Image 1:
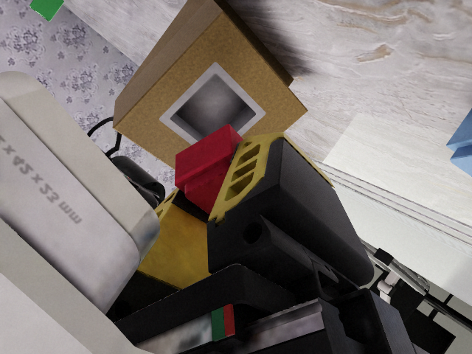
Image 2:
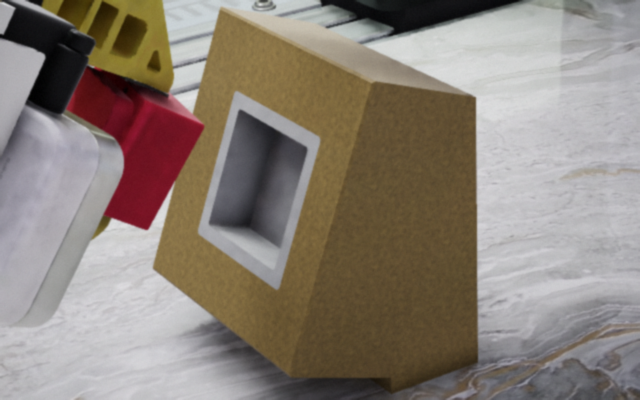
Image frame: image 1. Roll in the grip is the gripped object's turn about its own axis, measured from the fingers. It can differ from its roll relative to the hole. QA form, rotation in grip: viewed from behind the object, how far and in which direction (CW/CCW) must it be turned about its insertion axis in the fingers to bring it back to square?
6° CCW

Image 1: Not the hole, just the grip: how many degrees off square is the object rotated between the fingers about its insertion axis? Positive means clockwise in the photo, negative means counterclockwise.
6°

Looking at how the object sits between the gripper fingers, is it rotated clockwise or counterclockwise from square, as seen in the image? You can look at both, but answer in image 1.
Clockwise

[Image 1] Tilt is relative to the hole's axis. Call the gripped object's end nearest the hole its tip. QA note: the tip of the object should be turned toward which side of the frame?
Left

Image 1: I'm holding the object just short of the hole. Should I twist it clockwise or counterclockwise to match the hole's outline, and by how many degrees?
Counterclockwise, 6 degrees.

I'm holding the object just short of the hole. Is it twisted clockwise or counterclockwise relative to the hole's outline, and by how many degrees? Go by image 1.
Clockwise, 6 degrees.

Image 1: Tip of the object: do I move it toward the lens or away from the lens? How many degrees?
Away from the lens, 9°

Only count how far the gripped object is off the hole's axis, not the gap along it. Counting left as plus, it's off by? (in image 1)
4.7 mm

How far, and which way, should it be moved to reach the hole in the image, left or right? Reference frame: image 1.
4.7 mm right

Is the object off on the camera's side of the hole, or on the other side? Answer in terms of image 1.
the other side

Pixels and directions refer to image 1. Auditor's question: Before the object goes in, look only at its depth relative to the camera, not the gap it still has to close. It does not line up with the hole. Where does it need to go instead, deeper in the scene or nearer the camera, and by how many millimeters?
Nearer the camera, 4.0 mm
